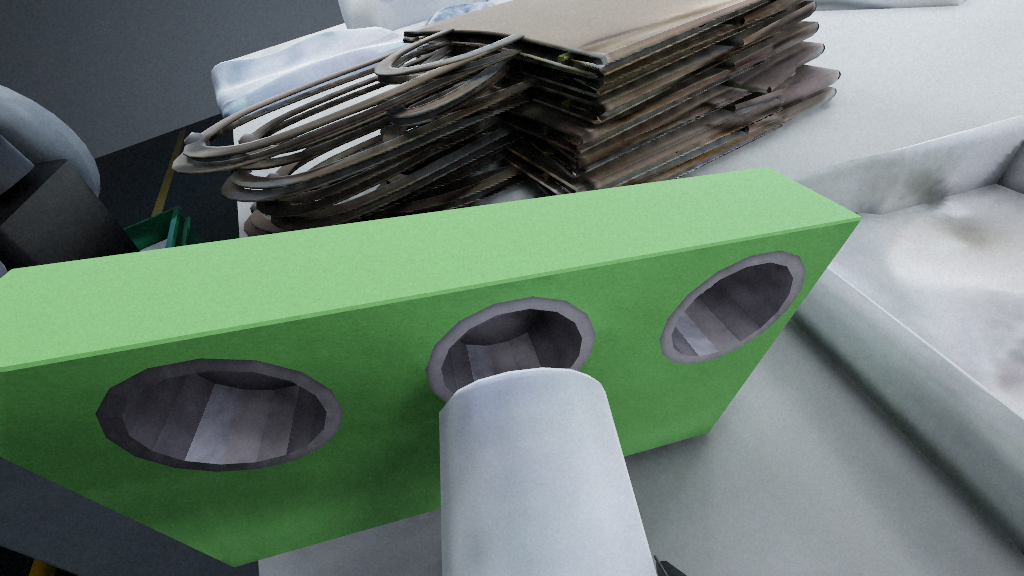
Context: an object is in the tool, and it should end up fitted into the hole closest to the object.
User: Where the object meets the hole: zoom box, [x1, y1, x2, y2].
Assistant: [310, 156, 730, 576]
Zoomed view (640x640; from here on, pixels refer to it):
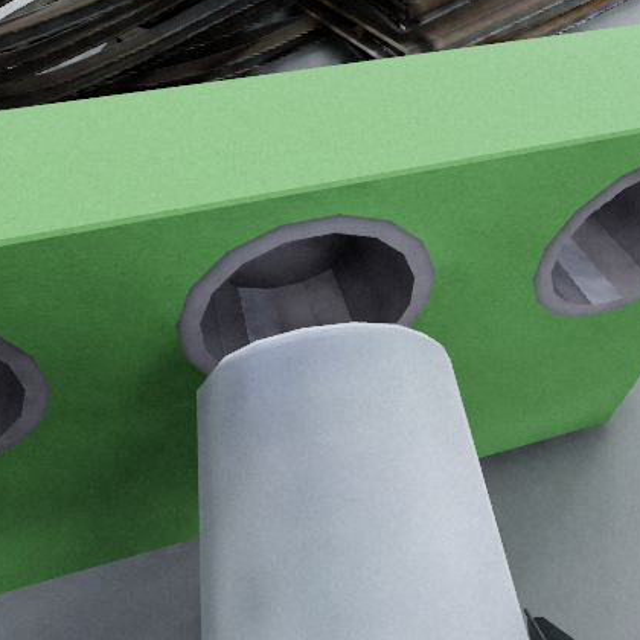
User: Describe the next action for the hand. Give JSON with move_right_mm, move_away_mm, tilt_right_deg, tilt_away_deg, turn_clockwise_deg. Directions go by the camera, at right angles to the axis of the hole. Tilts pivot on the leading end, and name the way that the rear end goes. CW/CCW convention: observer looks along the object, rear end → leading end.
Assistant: {"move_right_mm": 0.9, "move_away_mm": 4.5, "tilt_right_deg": 9, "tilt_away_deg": -12, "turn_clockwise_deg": 0}
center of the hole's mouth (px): (311, 313)
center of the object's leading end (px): (322, 366)
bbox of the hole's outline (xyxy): [201, 234, 414, 377]
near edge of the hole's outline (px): (288, 241)
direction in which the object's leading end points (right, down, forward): [-0.13, -0.82, 0.56]
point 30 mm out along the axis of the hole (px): (371, 497)
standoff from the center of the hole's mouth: 12.6 mm
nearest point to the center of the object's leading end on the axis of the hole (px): (332, 379)
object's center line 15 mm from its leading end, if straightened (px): (354, 468)
